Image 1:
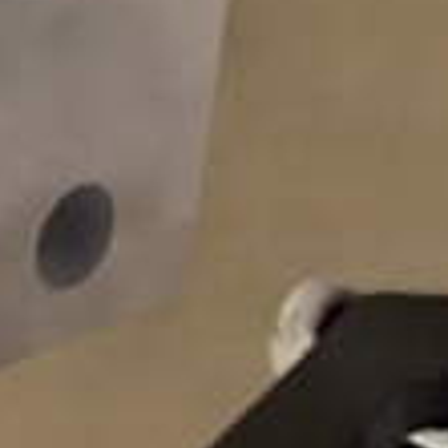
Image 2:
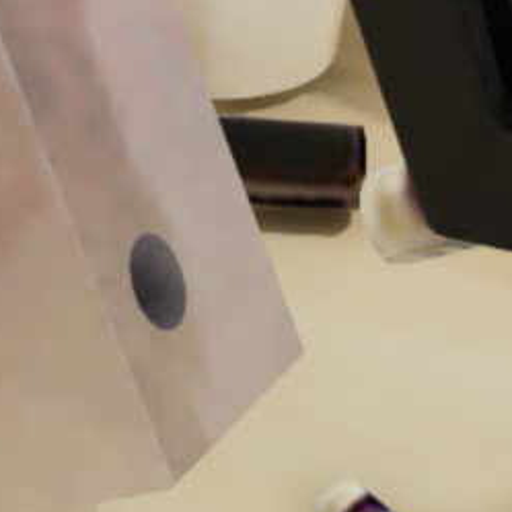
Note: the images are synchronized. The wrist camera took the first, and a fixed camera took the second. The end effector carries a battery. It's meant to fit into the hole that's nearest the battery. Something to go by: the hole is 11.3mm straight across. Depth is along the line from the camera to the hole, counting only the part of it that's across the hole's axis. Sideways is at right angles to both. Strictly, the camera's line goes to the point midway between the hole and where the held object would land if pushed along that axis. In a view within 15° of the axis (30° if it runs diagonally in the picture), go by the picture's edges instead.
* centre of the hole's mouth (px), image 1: (76, 236)
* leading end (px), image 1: (292, 322)
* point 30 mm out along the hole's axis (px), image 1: (318, 342)
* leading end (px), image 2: (372, 223)
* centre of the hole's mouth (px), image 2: (158, 281)
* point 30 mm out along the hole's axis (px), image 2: (397, 215)
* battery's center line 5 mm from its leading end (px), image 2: (416, 211)
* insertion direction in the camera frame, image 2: [-0.83, 0.25, 0.49]
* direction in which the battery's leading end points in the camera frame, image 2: [-0.83, 0.25, 0.49]
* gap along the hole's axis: 27 mm
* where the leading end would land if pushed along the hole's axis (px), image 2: (162, 280)
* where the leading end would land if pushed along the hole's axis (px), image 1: (78, 229)
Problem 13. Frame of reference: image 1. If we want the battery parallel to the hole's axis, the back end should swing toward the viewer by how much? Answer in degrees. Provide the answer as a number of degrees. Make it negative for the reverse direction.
0
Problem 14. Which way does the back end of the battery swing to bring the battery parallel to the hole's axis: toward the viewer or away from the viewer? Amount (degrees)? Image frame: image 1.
0°
